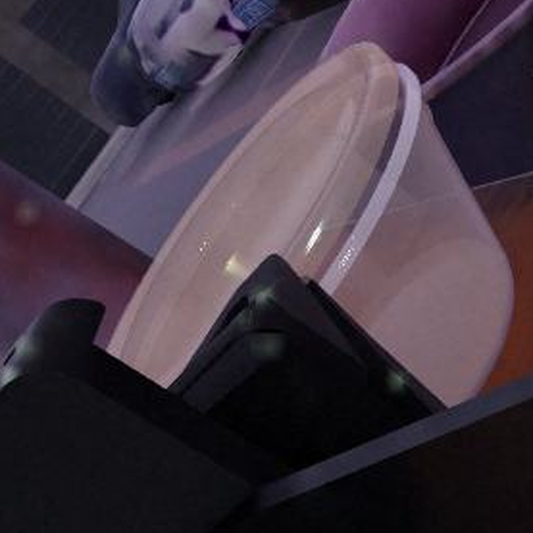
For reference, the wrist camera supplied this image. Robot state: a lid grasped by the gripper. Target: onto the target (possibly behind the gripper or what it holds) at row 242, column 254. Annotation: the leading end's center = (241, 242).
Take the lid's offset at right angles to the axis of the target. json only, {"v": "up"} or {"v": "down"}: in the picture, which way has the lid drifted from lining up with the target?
{"v": "down"}

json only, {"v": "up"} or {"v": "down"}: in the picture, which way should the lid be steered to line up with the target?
{"v": "up"}
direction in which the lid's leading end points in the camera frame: [0.77, 0.57, 0.28]
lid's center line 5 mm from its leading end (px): (228, 232)
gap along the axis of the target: 3.3 mm
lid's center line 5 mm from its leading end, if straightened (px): (228, 232)

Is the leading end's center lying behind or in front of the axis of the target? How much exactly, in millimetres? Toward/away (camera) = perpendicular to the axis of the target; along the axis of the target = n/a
Unclear from this view: somewhere between 2.0 mm in front and 8.0 mm behind. A closer look or another angle would help.

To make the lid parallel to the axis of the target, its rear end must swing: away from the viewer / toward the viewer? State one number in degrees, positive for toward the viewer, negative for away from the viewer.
-1
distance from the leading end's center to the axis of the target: 2.4 mm
